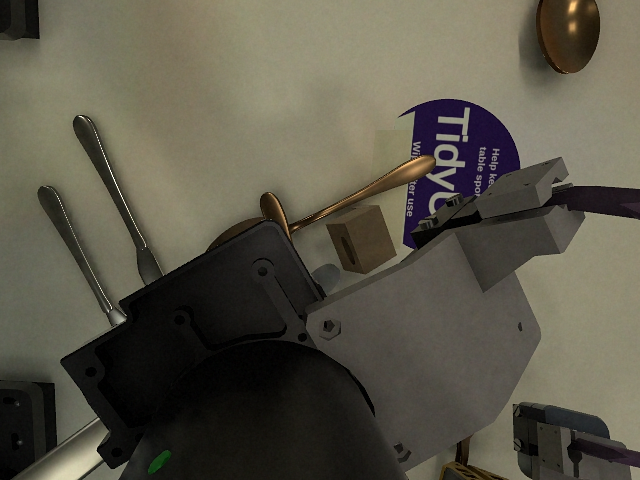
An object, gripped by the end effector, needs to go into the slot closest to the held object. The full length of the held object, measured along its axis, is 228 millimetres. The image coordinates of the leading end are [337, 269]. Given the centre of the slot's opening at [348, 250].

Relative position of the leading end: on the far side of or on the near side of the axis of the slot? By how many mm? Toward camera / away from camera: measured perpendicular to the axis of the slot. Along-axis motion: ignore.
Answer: far side, 6.6 mm

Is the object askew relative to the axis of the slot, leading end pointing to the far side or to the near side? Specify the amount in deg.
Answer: far side, 2.9°

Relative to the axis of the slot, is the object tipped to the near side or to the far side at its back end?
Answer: near side

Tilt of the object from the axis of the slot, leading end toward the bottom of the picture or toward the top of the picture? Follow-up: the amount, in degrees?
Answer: up, 5.7°

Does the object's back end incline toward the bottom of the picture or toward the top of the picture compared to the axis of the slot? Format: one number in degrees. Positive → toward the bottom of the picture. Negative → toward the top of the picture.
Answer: 5.7

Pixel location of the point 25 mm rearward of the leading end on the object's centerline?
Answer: [307, 291]

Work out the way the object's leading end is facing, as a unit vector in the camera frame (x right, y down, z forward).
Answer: [0.75, -0.49, 0.45]

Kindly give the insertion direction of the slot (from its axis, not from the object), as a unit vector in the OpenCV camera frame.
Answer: [0.82, -0.42, 0.40]

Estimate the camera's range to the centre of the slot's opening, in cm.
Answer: 19.4 cm

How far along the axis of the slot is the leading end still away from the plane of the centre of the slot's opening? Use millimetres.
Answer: 9.5 mm

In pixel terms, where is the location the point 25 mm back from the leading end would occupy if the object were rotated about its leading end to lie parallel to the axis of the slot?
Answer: [304, 288]

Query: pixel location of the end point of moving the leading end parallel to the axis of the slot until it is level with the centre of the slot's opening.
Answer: [349, 262]
